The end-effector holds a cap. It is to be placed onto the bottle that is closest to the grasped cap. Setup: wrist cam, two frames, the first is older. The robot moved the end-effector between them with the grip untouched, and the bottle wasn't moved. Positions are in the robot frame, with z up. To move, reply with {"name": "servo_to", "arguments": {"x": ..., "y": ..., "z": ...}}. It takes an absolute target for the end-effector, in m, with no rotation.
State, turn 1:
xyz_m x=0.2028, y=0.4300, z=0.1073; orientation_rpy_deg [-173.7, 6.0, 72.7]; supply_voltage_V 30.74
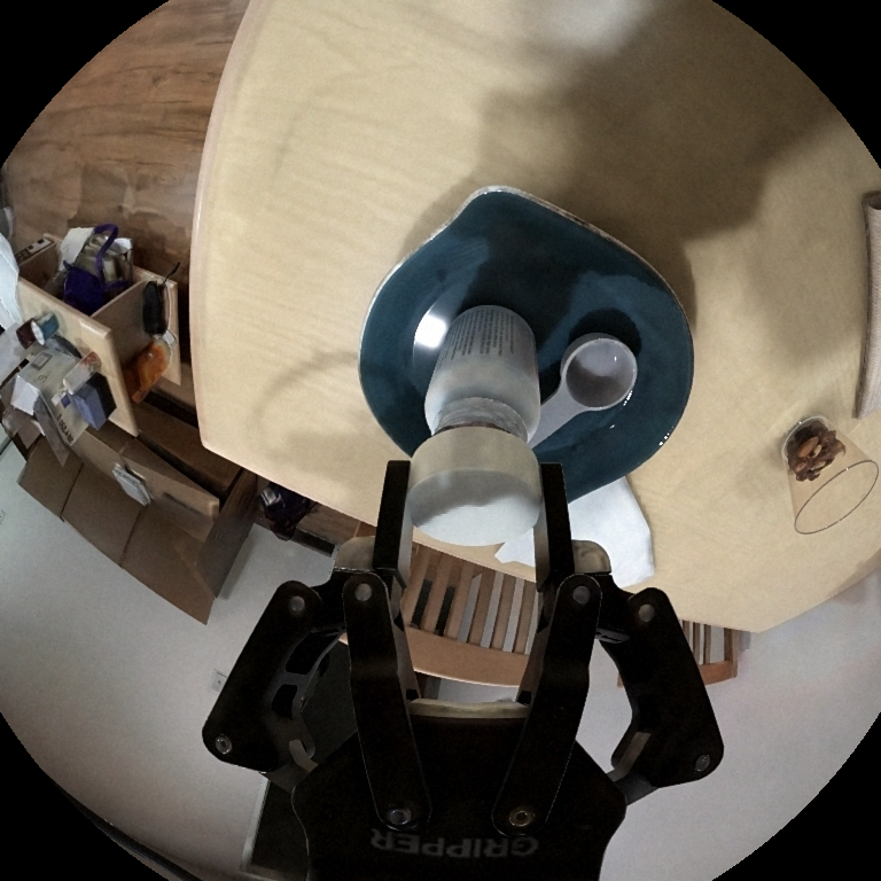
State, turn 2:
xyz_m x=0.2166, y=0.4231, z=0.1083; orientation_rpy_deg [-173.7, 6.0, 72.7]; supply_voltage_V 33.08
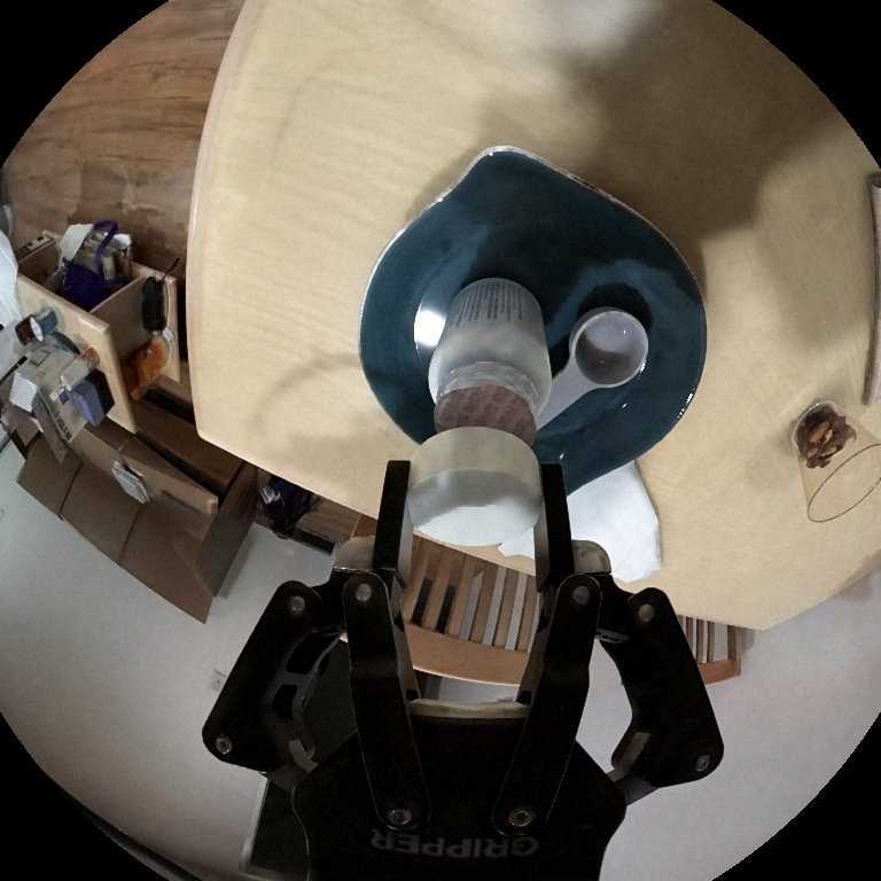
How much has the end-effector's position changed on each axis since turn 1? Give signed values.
x=0.0138, y=-0.0069, z=0.0010

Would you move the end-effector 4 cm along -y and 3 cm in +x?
{"name": "servo_to", "arguments": {"x": 0.2466, "y": 0.3831, "z": 0.1083}}

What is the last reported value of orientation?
[-173.7, 6.0, 72.7]
